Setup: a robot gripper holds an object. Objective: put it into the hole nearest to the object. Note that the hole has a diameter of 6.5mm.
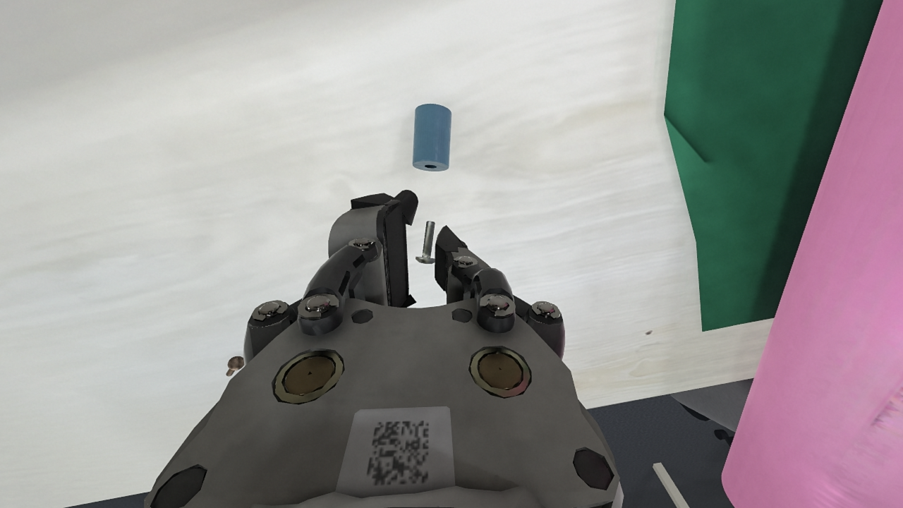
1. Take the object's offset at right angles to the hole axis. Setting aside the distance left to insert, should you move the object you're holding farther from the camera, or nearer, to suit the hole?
Nearer
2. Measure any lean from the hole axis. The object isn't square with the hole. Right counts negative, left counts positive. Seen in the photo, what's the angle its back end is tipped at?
4°
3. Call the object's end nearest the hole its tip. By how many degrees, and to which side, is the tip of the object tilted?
4° to the right
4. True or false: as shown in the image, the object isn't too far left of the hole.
True
